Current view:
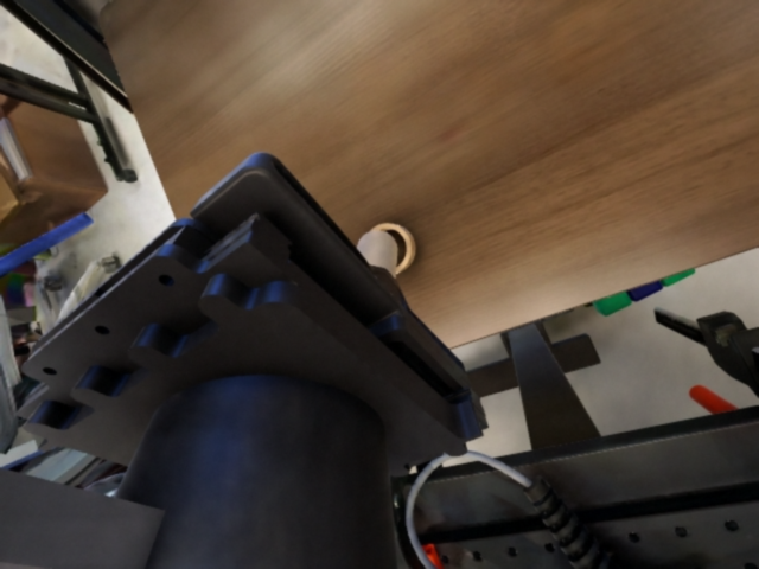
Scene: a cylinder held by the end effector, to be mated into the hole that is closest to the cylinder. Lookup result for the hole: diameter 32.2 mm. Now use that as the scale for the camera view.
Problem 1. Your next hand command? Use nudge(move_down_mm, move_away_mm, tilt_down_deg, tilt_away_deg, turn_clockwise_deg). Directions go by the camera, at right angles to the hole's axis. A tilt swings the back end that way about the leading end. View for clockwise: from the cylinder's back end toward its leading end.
nudge(-0.1, 0.1, -22, 15, 0)
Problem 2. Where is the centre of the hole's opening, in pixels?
(386, 249)
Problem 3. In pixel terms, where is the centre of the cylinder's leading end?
(377, 249)
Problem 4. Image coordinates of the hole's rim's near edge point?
(406, 249)
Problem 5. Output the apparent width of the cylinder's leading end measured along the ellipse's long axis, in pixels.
40 px
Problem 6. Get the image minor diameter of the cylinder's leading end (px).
37 px
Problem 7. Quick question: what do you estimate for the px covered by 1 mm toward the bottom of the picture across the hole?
1.3
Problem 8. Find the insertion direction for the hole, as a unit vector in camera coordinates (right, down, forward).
[0.32, -0.09, 0.94]
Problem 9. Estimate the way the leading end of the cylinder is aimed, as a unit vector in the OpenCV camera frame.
[0.07, -0.47, 0.88]
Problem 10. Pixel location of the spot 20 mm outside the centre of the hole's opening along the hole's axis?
(378, 249)
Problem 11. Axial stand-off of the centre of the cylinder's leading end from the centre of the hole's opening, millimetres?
Unclear from this far: roughly 10 to 37 mm. A closer look would settle it.
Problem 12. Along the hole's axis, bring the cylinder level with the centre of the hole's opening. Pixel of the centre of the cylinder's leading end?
(386, 249)
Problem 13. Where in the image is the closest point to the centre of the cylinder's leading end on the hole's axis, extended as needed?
(377, 249)
